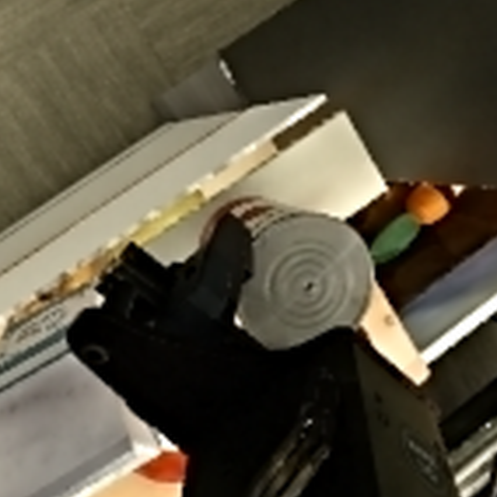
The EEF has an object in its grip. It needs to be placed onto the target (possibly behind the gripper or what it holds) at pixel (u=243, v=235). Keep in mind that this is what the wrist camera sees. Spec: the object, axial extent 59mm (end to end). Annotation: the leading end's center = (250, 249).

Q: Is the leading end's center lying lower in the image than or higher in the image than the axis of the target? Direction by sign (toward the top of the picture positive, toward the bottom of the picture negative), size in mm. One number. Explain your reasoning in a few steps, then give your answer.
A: Leading end at (250, 249), target at (243, 235)
Gap along the axis ≈ 12.2 mm
Pushed straight on, it lands at (243, 243)
Its miss has a component of 8.0 px toward the bottom of the picture
Scale that way ≈ 2.41 px/mm
Offset = 8.0 / 2.41 = 3.3 mm
Answer: -3.3
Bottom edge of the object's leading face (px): (251, 301)
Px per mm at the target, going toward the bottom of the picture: 2.4
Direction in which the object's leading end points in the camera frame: [-0.26, -0.12, 0.96]
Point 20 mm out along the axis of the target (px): (256, 245)
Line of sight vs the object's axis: 19°
